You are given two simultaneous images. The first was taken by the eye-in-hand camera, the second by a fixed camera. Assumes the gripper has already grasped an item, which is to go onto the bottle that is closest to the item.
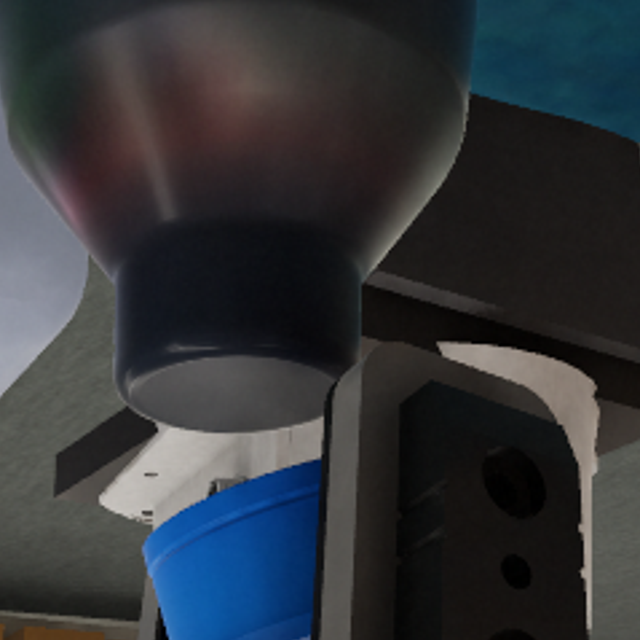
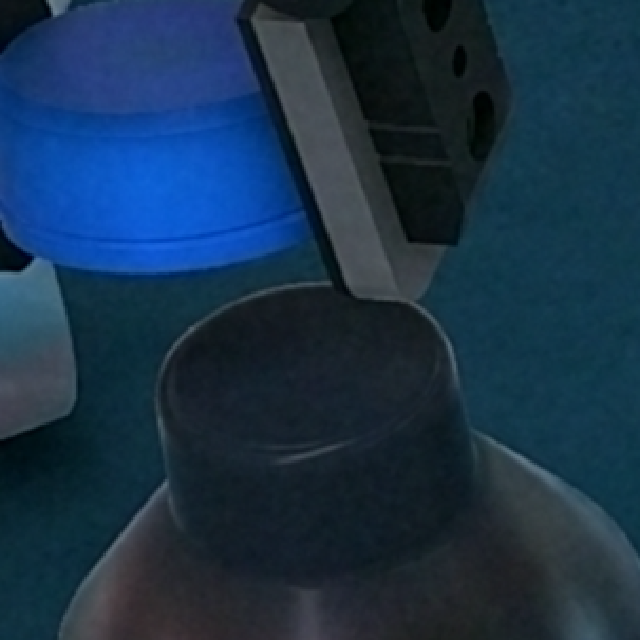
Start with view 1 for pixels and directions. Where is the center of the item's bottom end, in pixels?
(308, 506)

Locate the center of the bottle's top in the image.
(237, 396)

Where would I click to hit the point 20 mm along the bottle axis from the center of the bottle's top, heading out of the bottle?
(239, 573)

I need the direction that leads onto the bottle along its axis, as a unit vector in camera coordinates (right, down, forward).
[-0.04, -0.91, 0.40]

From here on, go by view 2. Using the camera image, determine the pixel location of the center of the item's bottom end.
(187, 199)

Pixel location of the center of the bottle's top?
(301, 363)

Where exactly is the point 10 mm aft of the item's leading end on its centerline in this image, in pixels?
(174, 99)

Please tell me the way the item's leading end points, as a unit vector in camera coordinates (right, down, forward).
[0.08, 0.91, 0.40]

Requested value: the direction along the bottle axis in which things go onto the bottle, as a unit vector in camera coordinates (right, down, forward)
[0.09, 0.79, 0.61]

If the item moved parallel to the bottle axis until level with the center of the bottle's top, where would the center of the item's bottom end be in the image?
(212, 331)

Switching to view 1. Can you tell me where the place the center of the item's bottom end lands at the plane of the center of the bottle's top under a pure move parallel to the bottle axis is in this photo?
(304, 367)

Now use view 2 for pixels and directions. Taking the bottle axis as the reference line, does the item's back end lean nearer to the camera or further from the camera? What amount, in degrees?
further, 13°

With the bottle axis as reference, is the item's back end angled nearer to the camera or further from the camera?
further

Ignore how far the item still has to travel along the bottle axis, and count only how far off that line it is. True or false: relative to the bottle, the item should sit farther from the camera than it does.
False

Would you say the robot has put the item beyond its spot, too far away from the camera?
Yes

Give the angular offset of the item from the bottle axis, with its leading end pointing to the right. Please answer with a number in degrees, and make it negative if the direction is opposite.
-3

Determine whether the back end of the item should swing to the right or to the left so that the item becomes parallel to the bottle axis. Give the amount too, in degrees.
left, 3°

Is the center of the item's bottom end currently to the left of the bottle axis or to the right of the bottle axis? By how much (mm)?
left, 7.5 mm

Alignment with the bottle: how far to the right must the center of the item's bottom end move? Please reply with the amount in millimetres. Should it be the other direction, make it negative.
+7.5
